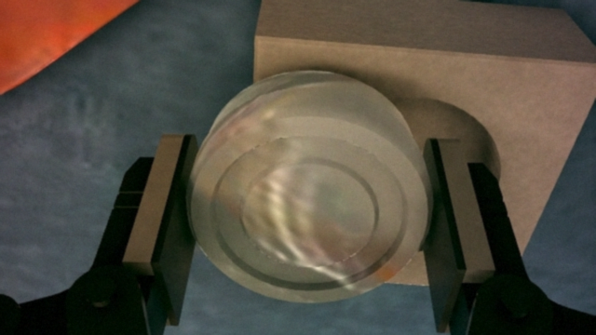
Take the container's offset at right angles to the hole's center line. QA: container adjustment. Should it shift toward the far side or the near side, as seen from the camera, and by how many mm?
Far side, 13 mm

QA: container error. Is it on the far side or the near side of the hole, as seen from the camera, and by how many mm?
Near side, 13 mm

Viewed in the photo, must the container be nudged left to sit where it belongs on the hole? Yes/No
No

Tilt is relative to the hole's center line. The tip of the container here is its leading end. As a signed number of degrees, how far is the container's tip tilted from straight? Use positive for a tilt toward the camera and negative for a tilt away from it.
-5°
